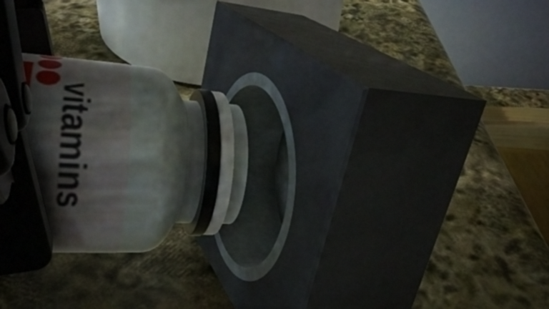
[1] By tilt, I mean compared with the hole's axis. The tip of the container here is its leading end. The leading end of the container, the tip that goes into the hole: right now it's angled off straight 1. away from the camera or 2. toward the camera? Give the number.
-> 2
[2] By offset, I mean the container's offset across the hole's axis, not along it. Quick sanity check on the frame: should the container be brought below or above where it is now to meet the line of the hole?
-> Below
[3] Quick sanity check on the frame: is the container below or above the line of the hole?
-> Above
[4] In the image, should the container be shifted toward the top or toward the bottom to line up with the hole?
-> Toward the bottom
